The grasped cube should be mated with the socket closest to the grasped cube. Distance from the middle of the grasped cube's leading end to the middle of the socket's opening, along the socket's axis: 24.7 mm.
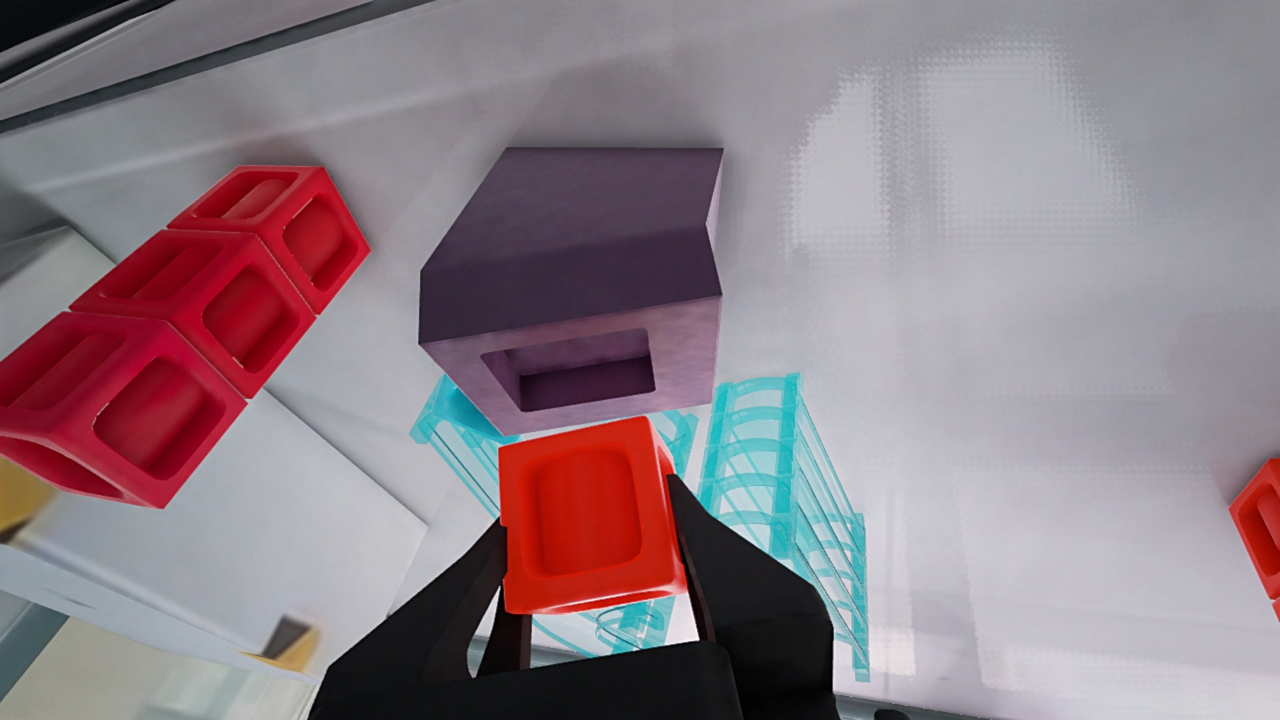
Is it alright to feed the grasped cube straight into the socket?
No. Roll the grasped cube 7° clockwise, as seen from its tail end. Move the grasped cube 0.2 cm left and 0.2 cm closer to the camera. Then slide it straight in.
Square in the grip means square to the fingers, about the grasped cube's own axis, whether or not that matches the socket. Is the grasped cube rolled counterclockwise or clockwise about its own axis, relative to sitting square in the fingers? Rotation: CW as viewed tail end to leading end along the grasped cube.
Counterclockwise
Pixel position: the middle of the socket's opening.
(577, 375)
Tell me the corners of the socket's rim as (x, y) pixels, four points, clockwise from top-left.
(477, 354), (646, 326), (656, 391), (522, 413)
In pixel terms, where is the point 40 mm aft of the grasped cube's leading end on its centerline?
(608, 585)
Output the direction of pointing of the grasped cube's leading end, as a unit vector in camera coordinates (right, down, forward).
[-0.15, -0.89, 0.43]
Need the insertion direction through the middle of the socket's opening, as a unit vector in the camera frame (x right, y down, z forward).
[-0.14, -0.89, 0.43]
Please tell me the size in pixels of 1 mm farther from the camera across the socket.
1.3
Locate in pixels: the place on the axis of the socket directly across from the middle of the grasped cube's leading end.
(584, 447)
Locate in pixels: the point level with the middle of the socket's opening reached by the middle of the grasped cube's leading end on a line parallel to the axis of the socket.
(584, 377)
